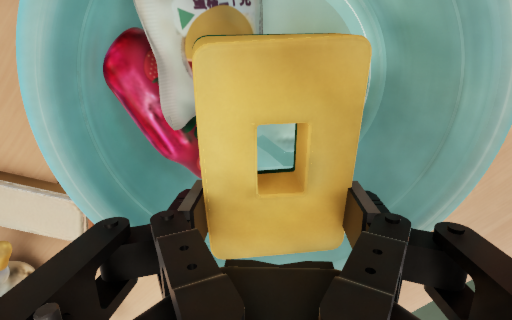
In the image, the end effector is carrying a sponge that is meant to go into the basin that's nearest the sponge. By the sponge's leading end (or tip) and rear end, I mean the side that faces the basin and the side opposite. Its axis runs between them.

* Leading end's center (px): [271, 143]
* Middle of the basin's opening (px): [269, 124]
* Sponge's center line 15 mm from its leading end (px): [276, 157]
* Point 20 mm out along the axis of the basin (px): [271, 139]
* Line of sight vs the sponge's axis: 27°
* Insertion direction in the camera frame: [0.00, -0.47, 0.88]
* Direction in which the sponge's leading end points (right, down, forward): [-0.12, -0.47, 0.87]
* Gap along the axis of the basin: 15 mm
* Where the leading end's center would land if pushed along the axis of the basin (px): [270, 131]
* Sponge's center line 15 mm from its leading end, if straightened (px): [273, 157]
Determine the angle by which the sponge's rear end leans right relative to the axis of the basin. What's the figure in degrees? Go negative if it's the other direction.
7
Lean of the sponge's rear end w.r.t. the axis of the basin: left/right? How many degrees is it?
7° right
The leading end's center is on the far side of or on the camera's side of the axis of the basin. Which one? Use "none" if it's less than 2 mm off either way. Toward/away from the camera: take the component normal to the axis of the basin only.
Far side
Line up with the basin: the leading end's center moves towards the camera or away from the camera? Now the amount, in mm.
4 mm towards
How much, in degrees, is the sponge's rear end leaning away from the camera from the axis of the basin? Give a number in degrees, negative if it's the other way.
1
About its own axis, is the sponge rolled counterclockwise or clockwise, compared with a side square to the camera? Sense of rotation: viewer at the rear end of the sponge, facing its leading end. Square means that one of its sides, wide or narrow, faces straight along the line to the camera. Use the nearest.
Clockwise
